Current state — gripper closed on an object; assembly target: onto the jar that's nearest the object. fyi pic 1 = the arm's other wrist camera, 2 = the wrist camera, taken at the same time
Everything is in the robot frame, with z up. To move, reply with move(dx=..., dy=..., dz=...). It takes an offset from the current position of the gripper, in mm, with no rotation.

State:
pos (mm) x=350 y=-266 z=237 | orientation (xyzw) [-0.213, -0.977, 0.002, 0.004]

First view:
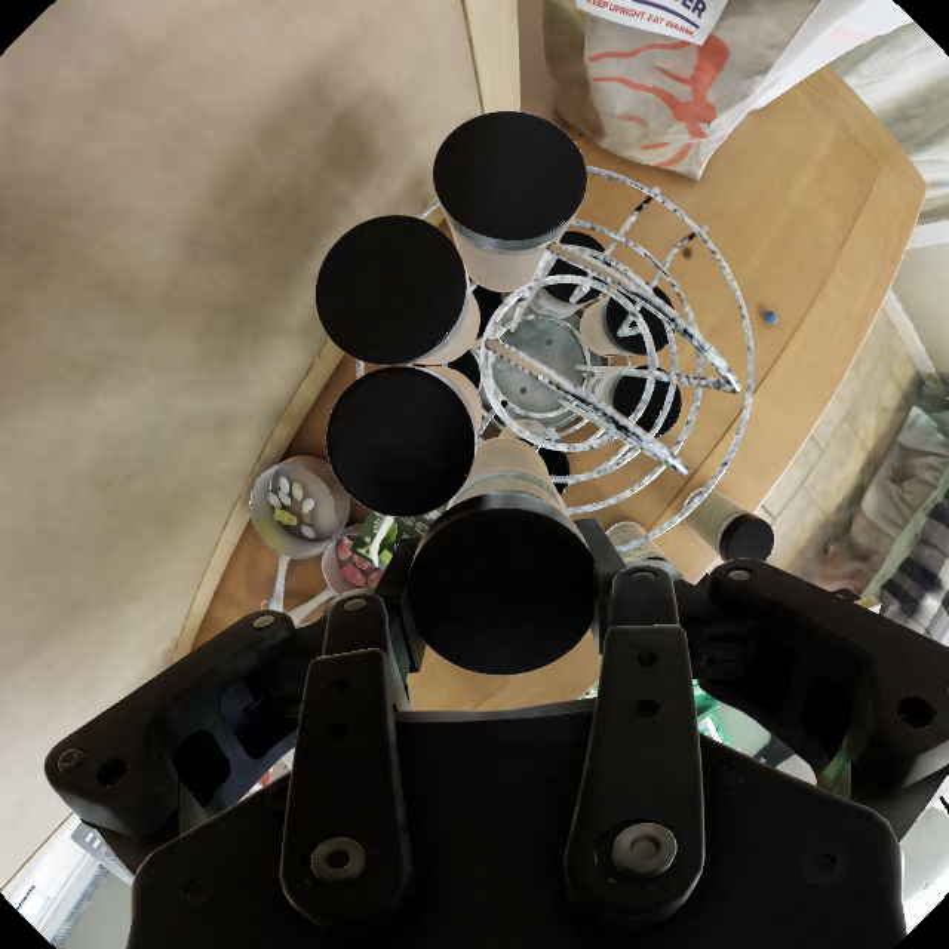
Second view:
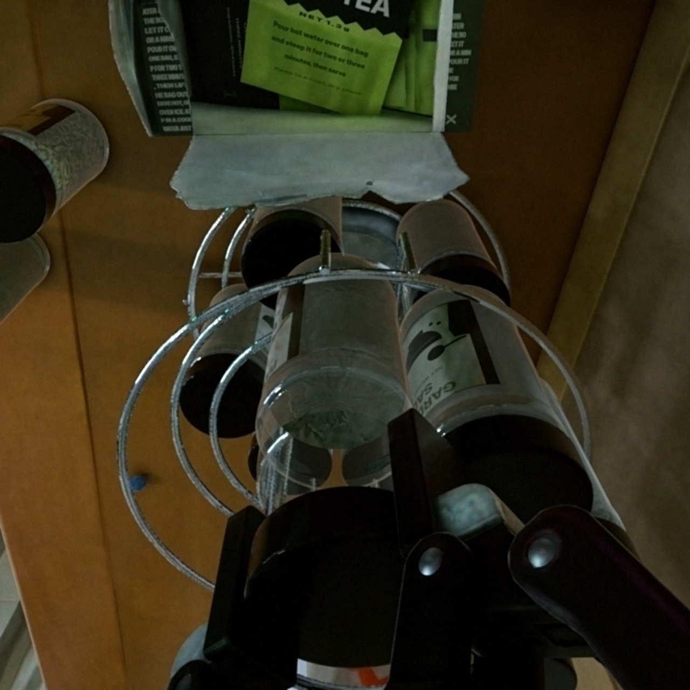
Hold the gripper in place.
move(dx=0, dy=0, dz=0)
